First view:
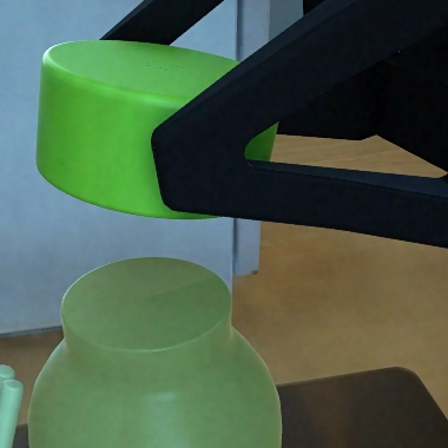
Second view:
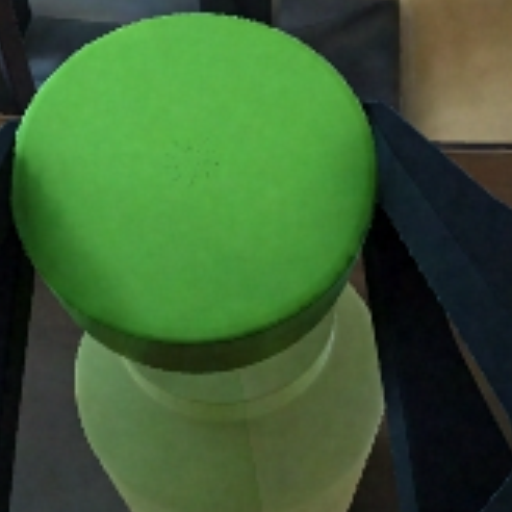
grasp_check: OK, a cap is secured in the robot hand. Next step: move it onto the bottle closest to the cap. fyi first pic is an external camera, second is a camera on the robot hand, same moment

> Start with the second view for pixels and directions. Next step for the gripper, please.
Tilt the cap's tail end 11.8 deg further from the camera, pivoting on its leading end. Shift the cap 2 mm to the right and 2 mm further from the camera. Then push it straight on.
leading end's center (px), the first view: (149, 175)
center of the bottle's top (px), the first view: (145, 298)
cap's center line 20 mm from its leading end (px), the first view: (163, 77)
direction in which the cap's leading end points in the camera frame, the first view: [-0.13, 0.82, 0.56]
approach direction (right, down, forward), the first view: [0.06, 0.78, 0.63]
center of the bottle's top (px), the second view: (223, 301)
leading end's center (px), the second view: (198, 220)
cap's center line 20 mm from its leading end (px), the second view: (192, 166)
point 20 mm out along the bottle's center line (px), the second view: (217, 247)
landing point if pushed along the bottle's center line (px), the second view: (210, 311)
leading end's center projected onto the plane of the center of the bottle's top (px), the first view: (156, 301)
